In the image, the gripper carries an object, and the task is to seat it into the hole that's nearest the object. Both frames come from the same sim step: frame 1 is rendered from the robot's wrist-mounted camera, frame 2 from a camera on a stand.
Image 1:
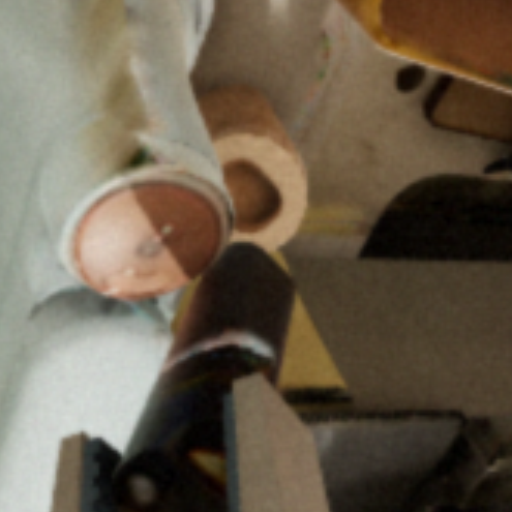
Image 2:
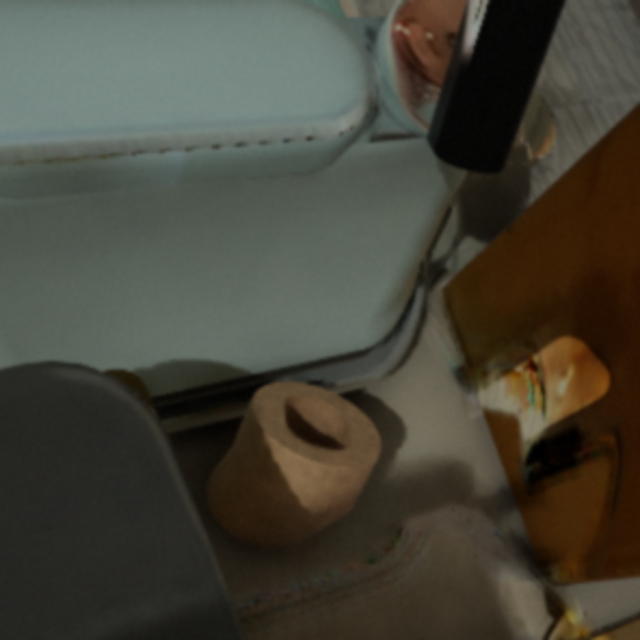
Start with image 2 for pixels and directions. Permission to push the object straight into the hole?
No. Tilt the object's tail end 7° right and 5° away from the camera, pivoting on its leading end. Shift the object 5.4 mm left and 4.2 mm away from the camera. Then guide it straight in.
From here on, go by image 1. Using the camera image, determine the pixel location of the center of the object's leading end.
x=250, y=282
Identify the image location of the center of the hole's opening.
x=244, y=196
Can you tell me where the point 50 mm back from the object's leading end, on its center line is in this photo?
x=211, y=404
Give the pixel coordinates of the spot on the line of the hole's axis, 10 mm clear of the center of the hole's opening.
x=242, y=204
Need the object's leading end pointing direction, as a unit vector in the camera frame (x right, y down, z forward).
[0.17, -0.53, 0.83]
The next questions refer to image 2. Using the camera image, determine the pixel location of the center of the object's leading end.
x=464, y=156
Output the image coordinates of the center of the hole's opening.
x=317, y=422
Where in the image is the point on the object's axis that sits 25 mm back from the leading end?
x=502, y=39
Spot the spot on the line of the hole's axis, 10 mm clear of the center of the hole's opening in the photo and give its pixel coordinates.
x=331, y=392
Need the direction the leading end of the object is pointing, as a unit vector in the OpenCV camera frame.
[-0.24, 0.80, 0.54]
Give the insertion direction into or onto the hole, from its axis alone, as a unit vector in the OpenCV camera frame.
[-0.37, 0.80, 0.47]
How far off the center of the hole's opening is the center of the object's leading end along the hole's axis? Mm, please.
80.2 mm
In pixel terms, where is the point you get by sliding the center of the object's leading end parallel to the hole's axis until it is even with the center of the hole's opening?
x=332, y=437
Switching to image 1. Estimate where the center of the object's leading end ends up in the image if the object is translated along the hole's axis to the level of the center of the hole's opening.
x=266, y=202
